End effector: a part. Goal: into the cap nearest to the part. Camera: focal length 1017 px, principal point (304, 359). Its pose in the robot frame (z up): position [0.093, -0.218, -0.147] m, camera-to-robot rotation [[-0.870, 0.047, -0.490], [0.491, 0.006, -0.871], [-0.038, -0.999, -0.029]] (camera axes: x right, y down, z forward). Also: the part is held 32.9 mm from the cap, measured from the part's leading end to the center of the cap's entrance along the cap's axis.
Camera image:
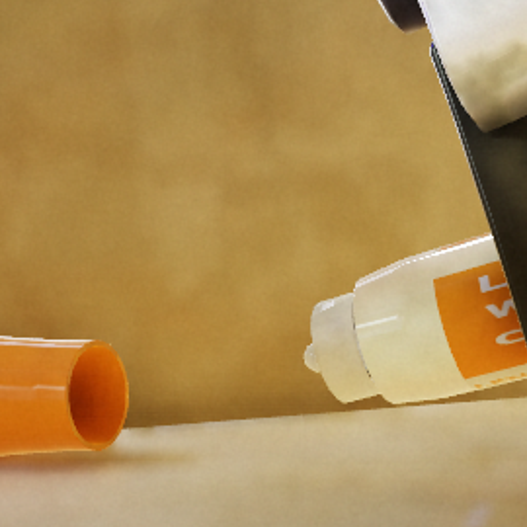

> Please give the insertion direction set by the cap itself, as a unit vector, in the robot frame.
[0.61, -0.79, 0.00]

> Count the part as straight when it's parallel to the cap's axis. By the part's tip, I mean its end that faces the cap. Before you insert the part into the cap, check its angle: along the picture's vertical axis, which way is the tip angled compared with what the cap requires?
Down

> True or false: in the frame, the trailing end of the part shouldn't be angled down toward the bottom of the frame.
False

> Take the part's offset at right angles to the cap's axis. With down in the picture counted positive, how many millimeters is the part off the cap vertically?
-4 mm

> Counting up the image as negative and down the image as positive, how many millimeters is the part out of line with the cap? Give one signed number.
-4 mm

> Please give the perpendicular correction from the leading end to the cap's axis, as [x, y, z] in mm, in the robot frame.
[-2.7, -2.1, -4.4]

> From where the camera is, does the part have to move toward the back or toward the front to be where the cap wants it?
back

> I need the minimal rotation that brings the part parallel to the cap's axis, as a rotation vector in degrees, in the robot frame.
[-10, -8, -1]
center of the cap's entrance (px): (98, 395)
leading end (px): (305, 360)
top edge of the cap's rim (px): (98, 345)
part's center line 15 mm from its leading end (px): (418, 329)
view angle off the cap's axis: 55.8°
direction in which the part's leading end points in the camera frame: [-0.90, 0.25, 0.37]
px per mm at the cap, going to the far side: 4.1
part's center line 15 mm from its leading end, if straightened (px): (422, 357)
